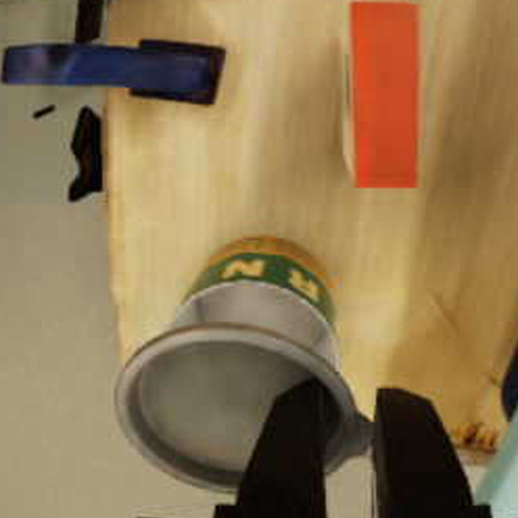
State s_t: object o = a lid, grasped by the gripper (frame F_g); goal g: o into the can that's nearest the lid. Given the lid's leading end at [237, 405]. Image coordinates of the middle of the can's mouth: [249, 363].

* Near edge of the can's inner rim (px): [268, 286]
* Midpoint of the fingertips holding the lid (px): [348, 409]
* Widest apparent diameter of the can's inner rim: 170 px
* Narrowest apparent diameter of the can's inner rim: 142 px
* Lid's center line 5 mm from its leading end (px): [235, 419]
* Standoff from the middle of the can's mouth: 37 mm
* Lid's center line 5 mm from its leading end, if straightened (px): [235, 417]
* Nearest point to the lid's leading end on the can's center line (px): [234, 433]
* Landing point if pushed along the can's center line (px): [253, 338]
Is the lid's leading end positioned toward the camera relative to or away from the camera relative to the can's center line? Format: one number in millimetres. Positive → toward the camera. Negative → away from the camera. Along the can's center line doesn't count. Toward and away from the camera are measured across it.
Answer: 10
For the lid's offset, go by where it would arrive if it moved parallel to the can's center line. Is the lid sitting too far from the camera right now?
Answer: No
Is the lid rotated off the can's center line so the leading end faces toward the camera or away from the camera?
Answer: Toward
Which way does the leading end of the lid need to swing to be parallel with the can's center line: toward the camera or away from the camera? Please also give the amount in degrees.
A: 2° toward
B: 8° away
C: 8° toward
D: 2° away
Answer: B
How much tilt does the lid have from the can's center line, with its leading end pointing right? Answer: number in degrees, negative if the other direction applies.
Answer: -2
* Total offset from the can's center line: 11 mm
